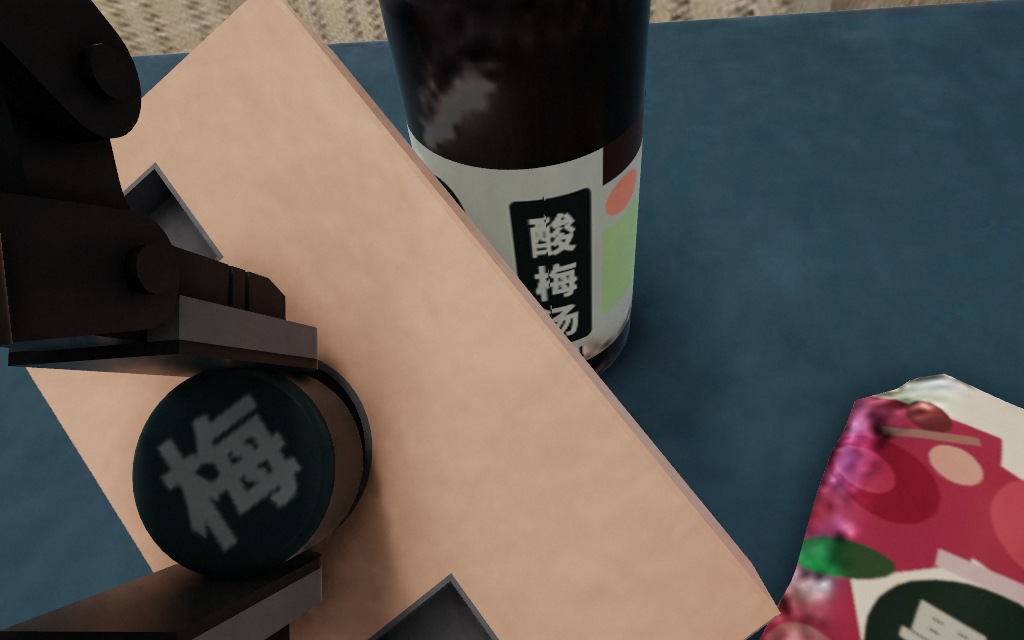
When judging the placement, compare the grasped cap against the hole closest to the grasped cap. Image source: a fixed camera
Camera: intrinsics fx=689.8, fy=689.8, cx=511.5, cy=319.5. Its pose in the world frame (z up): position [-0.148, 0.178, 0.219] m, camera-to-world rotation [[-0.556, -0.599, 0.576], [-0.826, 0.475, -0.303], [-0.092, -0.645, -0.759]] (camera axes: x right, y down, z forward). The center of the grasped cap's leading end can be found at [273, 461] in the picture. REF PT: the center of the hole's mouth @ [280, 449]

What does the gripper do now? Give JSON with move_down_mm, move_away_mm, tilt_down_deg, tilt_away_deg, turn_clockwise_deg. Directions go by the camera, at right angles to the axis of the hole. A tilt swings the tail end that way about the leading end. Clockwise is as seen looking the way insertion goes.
{"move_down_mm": -1.7, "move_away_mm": 1.5, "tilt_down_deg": 1, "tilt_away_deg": 6, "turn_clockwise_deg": 0}

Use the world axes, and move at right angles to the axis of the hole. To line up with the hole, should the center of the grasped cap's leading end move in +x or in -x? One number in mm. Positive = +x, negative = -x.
2.1

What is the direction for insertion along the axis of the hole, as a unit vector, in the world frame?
[0.41, -0.41, -0.81]

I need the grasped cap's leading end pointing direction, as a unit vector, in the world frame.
[0.45, -0.31, -0.84]

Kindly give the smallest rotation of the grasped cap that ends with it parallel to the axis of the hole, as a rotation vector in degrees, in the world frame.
[-5, 1, -3]

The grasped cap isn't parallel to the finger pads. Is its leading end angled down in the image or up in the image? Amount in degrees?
0.2° down
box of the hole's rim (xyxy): [200, 360, 364, 541]
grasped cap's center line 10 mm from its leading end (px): [244, 467]
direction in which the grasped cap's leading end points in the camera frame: [0.08, 0.12, 0.99]
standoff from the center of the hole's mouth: 5.4 mm
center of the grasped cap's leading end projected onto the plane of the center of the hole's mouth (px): [290, 458]
